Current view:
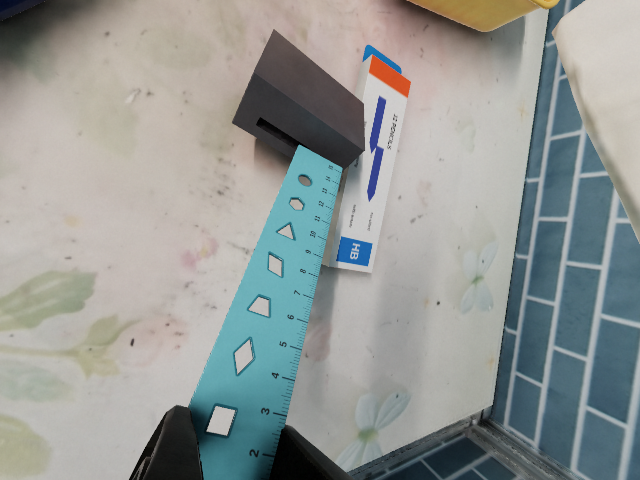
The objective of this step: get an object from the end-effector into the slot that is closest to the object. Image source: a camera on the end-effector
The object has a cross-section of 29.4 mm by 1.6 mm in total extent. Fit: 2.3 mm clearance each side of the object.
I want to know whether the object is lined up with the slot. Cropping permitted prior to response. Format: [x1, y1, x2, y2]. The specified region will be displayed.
[100, 20, 410, 330]
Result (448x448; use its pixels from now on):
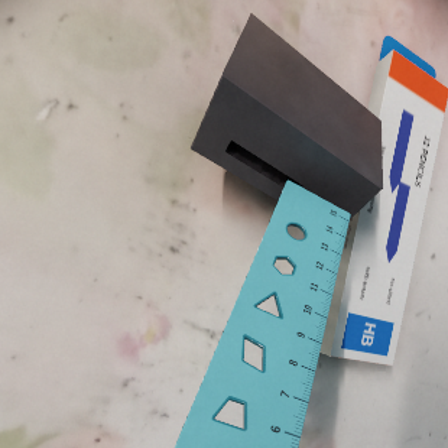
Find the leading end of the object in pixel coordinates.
(319, 198)
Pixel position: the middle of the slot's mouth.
(265, 169)
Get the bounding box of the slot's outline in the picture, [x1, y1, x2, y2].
[224, 139, 303, 195]
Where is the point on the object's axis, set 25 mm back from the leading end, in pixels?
(306, 239)
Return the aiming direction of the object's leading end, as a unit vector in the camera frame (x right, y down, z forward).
[0.19, -0.80, 0.57]
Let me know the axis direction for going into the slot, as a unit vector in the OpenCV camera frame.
[0.08, -0.84, 0.54]
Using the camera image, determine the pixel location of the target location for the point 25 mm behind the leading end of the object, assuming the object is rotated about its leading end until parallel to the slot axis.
(314, 242)
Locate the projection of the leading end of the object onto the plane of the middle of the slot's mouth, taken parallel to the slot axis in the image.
(321, 181)
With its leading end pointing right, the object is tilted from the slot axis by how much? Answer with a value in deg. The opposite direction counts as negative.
7
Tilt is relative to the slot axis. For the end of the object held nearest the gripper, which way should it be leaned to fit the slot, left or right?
right
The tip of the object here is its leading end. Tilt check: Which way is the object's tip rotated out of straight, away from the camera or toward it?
The tip is rotated 2° away from the camera.
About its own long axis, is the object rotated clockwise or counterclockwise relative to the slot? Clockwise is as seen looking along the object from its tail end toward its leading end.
counterclockwise
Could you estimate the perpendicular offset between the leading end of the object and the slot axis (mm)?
23.8
